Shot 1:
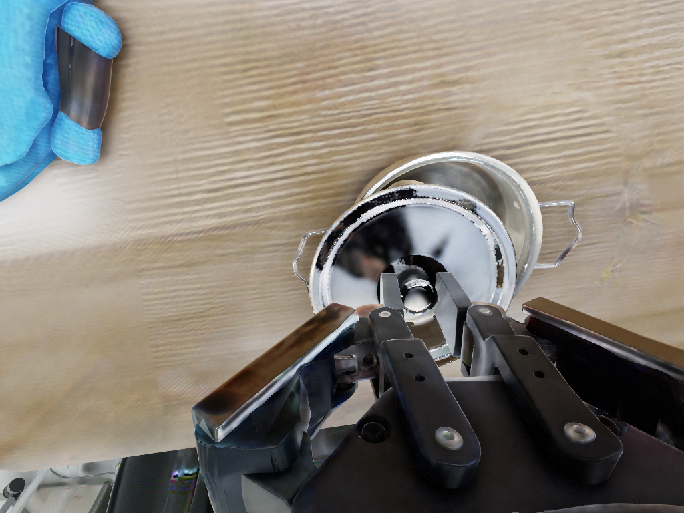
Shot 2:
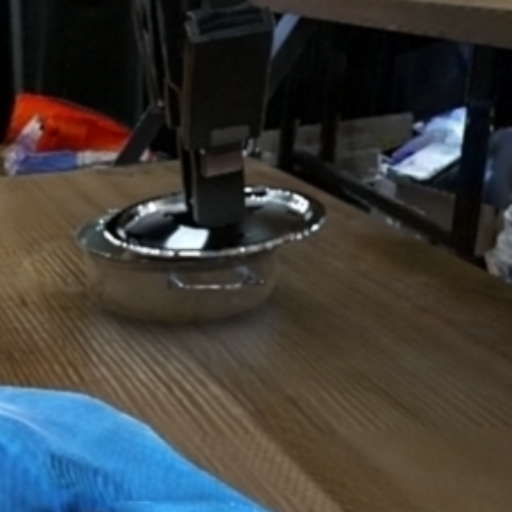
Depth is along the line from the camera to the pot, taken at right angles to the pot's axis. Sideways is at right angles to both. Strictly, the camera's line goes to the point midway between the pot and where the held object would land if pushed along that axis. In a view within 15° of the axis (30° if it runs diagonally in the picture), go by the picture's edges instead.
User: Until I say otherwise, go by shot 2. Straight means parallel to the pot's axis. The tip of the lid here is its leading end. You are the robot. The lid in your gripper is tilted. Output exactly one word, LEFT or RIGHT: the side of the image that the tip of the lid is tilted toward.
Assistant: RIGHT
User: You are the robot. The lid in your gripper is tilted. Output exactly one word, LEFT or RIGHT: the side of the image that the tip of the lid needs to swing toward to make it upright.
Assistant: LEFT
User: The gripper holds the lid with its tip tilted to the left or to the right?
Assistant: The tip is tilted to the right.
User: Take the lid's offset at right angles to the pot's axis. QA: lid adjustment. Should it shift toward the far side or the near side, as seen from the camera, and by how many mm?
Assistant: Far side, 11.9 mm
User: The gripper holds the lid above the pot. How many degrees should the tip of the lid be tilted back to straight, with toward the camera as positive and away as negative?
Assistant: +3°
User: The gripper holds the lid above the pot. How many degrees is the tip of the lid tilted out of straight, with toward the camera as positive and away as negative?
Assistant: -3°
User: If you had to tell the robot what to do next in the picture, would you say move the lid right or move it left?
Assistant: I'd say move it left.
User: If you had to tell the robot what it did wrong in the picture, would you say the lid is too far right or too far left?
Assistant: I'd say it's too far right.
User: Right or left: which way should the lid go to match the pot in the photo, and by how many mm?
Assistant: Left, 15.1 mm
